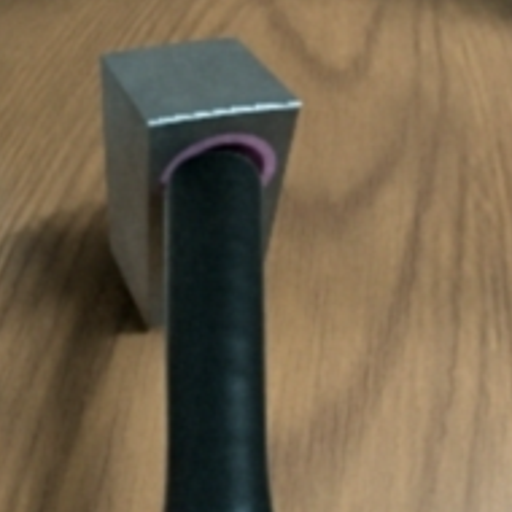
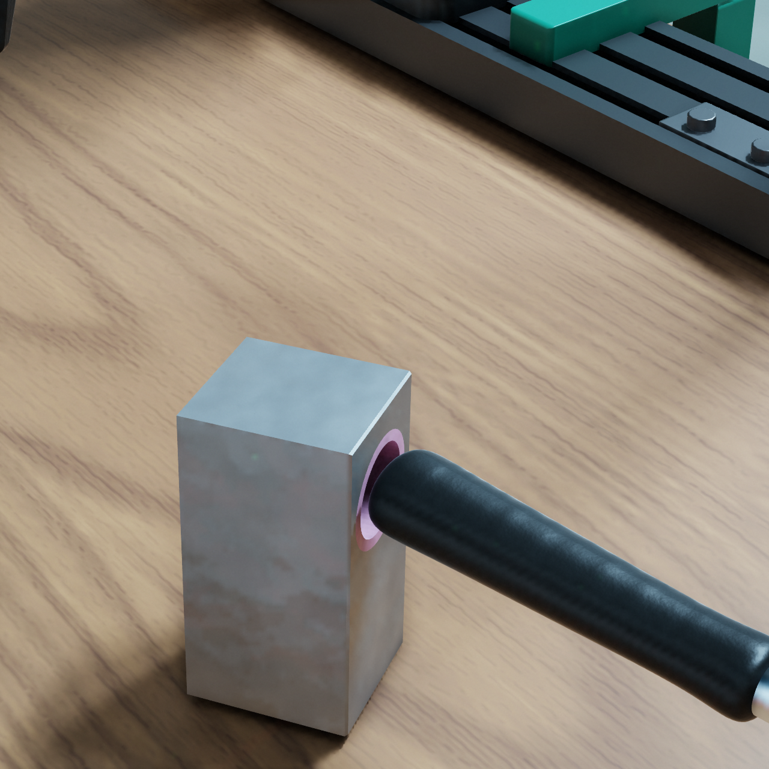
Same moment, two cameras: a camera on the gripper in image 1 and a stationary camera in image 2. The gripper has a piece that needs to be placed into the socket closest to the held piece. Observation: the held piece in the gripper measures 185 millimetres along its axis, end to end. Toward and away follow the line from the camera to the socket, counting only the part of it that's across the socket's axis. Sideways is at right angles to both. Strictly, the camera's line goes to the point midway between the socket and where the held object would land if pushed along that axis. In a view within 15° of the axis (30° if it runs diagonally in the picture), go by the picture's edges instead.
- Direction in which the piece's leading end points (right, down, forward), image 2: [-0.74, -0.37, 0.56]
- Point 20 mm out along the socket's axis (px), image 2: [479, 512]

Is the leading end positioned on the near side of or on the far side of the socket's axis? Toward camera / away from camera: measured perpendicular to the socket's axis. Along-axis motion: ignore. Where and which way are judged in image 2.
Near side

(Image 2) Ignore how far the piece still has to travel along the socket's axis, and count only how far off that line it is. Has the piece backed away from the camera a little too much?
No
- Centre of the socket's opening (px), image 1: [218, 176]
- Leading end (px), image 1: [215, 173]
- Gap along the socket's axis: 3.4 mm

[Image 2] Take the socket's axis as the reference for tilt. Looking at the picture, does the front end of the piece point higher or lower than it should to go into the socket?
higher

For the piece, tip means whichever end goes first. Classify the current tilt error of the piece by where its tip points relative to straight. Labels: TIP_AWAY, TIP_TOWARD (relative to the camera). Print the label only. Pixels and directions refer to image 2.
TIP_AWAY
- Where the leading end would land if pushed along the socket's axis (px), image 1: [209, 164]
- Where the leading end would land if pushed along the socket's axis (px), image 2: [376, 480]
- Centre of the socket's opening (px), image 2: [380, 489]
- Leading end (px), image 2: [392, 483]
